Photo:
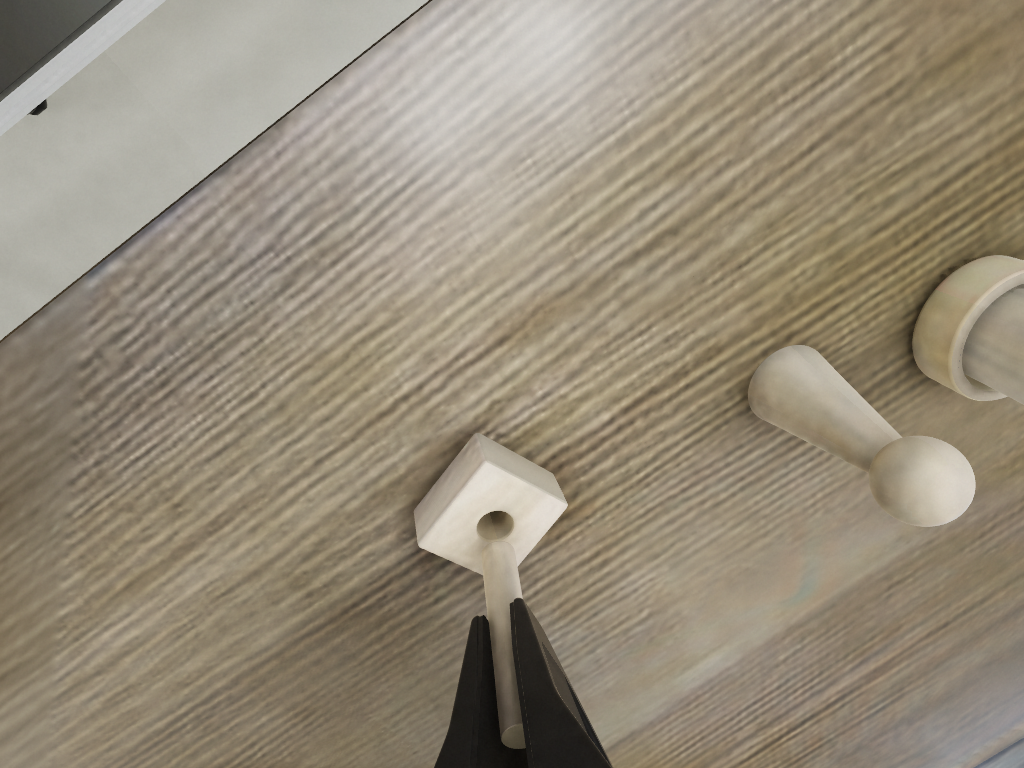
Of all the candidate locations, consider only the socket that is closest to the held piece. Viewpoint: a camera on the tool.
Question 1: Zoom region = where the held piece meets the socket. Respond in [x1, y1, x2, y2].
[420, 470, 630, 680]
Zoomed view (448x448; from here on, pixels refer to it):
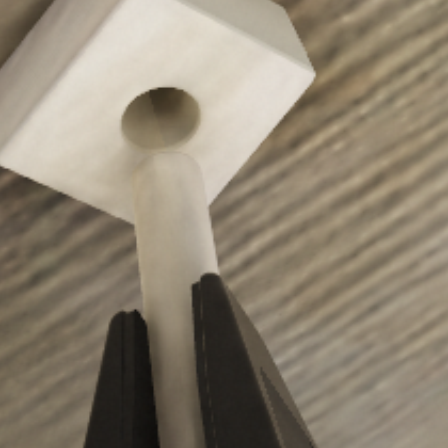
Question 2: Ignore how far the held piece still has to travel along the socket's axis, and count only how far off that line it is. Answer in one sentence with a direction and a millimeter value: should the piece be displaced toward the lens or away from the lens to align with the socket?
It should be displaced 5 mm toward the lens.
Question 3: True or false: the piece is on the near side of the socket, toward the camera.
False
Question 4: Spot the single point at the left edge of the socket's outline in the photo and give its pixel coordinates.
[122, 134]
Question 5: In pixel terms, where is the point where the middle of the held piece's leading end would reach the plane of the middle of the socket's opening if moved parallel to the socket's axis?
[160, 156]
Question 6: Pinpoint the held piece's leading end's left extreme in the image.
[130, 183]
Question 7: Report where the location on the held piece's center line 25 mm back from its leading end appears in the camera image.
[192, 348]
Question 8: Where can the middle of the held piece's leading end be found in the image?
[165, 175]
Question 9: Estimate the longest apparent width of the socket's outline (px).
80 px
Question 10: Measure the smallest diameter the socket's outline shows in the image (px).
62 px
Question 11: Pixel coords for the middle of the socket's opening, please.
[161, 122]
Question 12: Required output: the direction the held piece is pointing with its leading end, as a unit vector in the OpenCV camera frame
[-0.13, -0.52, 0.84]
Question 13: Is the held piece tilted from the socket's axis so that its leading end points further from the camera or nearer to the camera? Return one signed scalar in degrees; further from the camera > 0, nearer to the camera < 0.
-5
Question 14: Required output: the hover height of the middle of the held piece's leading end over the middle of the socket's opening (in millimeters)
3 mm
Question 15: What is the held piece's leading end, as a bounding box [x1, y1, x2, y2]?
[129, 148, 201, 200]
